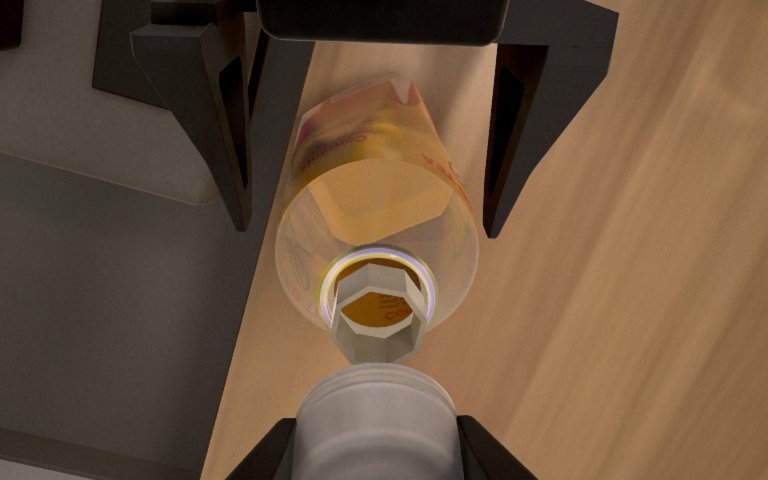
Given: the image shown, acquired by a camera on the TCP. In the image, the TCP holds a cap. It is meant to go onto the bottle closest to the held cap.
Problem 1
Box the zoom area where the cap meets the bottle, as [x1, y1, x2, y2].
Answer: [190, 110, 560, 480]
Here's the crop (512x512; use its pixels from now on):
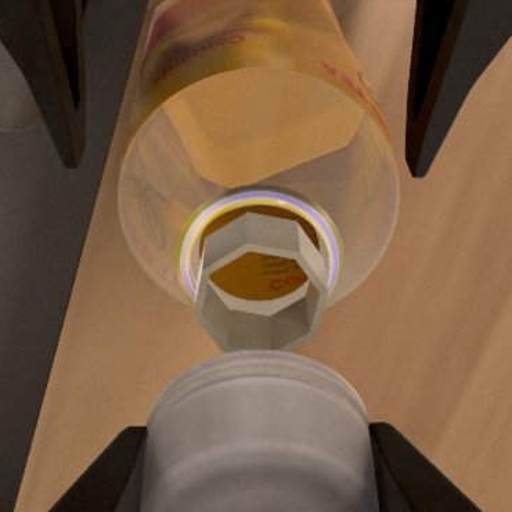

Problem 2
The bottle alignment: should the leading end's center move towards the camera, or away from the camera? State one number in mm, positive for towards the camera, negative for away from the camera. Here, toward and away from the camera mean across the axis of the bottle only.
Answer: -2

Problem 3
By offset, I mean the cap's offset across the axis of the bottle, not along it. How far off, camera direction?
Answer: 2 mm too close to the camera.

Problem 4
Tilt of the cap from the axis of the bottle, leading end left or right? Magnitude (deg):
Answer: left, 1°

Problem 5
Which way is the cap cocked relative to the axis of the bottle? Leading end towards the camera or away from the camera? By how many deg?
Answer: towards, 5°

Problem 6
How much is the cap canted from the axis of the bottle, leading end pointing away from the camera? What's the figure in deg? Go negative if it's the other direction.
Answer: -5

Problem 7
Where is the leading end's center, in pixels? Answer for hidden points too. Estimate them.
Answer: (257, 437)

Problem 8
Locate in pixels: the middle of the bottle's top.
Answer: (260, 303)

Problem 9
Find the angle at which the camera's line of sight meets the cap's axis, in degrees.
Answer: 45°

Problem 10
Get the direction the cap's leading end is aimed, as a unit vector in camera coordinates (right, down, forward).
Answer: [-0.03, -0.48, 0.88]

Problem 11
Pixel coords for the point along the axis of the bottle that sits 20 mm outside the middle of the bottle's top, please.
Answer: (261, 372)

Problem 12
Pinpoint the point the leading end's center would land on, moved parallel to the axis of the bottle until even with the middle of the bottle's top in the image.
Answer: (256, 292)
